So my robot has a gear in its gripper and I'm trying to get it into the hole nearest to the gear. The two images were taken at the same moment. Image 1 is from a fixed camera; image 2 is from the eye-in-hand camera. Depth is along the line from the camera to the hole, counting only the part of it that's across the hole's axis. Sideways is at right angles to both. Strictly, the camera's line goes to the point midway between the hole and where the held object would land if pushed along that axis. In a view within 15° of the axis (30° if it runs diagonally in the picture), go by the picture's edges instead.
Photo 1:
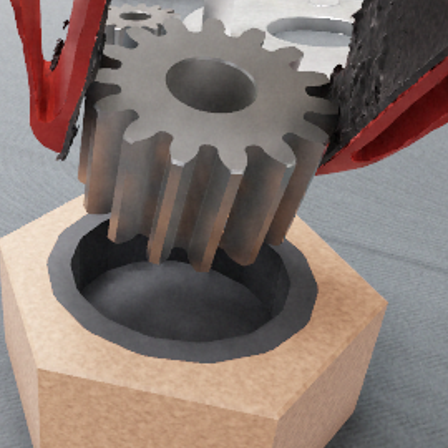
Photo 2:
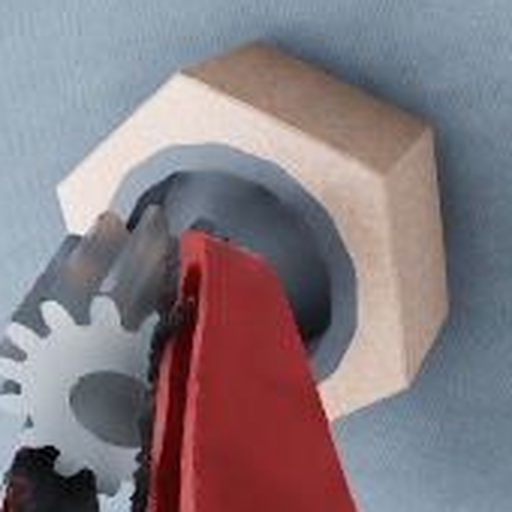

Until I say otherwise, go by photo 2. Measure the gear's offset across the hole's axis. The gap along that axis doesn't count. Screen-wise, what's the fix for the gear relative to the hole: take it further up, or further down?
Take it further down on the screen.

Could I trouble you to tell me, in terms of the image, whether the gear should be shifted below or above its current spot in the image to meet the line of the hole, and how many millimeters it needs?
Below, 3 mm

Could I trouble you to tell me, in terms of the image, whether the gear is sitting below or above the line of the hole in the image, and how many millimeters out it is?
Above, 3 mm

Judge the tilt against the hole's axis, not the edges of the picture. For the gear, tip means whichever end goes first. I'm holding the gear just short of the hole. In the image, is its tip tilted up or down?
Up

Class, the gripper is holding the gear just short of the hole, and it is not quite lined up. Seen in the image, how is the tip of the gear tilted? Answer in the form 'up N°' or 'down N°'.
up 15°

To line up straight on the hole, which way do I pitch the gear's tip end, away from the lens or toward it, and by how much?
Toward the lens, 6°

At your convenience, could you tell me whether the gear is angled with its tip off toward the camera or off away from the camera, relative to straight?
Away
